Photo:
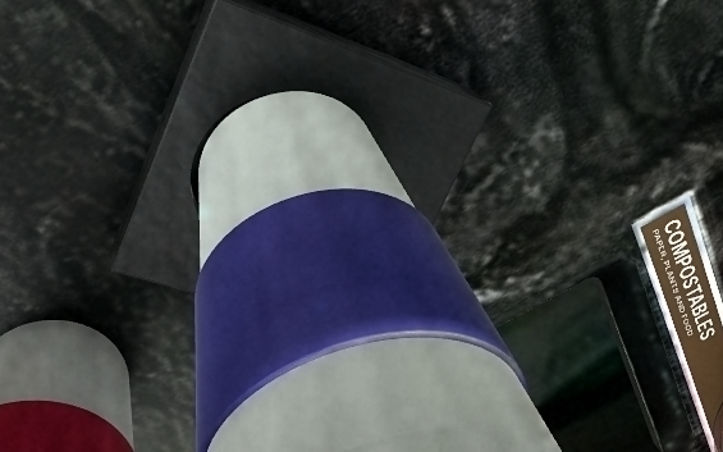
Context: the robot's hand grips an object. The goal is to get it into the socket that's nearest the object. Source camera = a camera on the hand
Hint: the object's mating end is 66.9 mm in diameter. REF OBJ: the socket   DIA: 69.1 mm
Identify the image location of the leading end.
x=286, y=161
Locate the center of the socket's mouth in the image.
x=279, y=178
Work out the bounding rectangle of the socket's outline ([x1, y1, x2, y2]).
[190, 93, 364, 257]
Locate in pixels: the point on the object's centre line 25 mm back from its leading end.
x=298, y=204
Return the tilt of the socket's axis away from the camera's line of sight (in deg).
24°
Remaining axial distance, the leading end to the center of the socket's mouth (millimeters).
9.9 mm
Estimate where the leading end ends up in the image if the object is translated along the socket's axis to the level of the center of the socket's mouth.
x=282, y=152
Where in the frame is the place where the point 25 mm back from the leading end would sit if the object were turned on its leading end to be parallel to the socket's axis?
x=297, y=187
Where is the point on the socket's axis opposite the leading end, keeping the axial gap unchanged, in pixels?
x=283, y=188
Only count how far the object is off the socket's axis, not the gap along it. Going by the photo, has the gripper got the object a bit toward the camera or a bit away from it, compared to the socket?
A bit toward the camera, 10.0 mm.
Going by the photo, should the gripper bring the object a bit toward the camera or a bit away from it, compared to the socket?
A bit away from the camera, 10.0 mm.
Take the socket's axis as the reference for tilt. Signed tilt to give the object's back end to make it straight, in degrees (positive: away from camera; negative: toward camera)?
-16°
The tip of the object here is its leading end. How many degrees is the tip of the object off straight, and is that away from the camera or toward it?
16°, toward the camera
